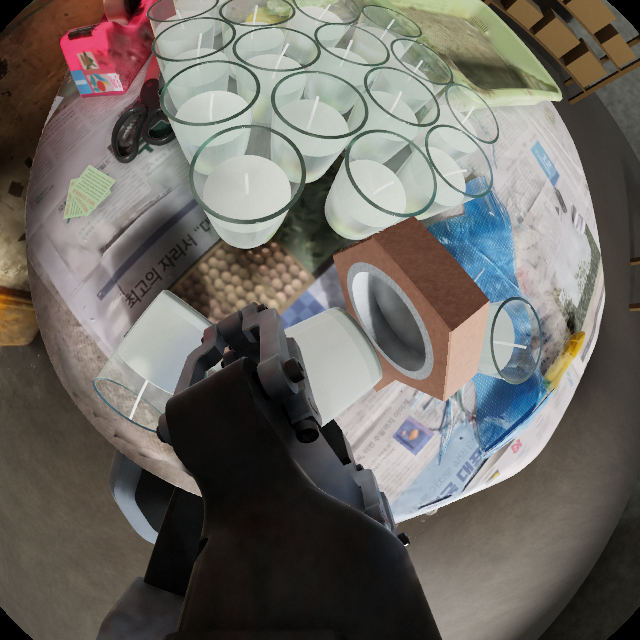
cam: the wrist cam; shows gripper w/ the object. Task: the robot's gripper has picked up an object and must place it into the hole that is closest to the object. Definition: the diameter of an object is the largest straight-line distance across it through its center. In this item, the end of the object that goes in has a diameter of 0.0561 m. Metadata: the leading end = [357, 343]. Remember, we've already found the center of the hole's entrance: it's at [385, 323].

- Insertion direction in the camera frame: [0.84, -0.50, 0.22]
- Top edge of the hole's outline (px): [354, 276]
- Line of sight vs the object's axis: 74.0 deg

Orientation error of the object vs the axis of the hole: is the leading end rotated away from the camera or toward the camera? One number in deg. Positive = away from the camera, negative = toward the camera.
-0.6
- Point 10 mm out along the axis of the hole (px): [370, 333]

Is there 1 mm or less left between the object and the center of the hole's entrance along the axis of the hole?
No
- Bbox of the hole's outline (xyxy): [352, 271, 425, 371]
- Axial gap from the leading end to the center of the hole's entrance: 9 mm
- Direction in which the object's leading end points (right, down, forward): [0.84, -0.50, 0.21]
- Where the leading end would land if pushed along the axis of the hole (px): [369, 335]

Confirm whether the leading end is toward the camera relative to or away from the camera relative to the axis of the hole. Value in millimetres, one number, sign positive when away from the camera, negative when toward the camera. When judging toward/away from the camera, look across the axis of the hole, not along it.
+32

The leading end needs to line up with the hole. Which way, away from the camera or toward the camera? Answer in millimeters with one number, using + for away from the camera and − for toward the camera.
-32

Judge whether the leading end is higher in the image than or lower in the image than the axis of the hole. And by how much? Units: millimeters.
Lower, 1 mm
